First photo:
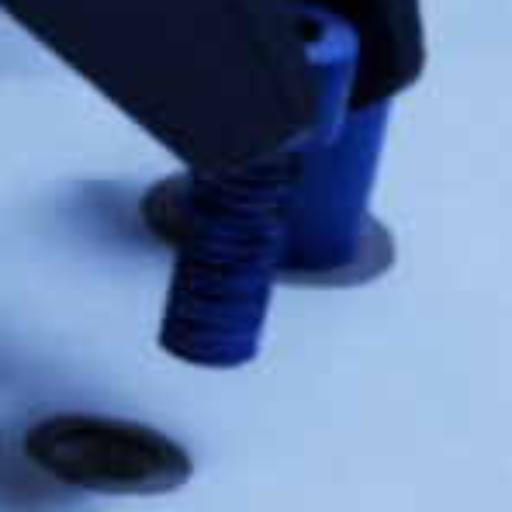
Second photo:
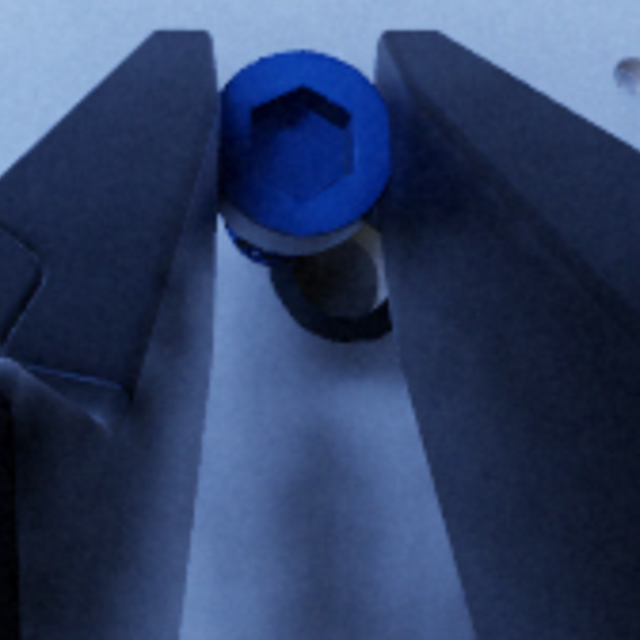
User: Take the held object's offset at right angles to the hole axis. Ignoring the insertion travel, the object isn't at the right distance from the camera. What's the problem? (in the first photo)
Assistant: It's too far from the camera.
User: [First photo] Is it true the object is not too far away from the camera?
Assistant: No
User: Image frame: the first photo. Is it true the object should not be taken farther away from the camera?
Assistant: Yes
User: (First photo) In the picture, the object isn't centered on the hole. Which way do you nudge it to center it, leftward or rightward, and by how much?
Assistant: Leftward, 6 mm
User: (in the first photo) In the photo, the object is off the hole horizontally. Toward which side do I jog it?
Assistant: The left side
